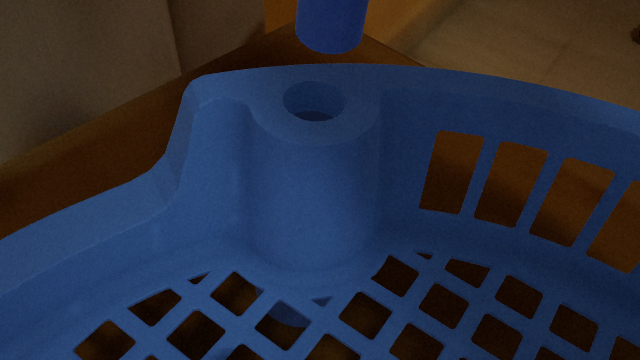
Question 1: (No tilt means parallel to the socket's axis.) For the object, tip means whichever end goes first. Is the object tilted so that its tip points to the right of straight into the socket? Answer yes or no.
no
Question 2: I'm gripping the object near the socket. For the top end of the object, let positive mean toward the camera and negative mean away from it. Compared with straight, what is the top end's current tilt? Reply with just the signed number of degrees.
3
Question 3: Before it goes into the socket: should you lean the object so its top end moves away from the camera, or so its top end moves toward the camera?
away
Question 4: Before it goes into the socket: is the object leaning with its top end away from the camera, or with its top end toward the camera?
toward
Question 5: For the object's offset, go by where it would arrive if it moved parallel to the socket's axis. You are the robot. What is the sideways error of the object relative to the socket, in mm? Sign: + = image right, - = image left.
+2.5 mm
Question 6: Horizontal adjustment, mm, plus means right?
-2.5 mm
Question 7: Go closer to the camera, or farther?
Closer.
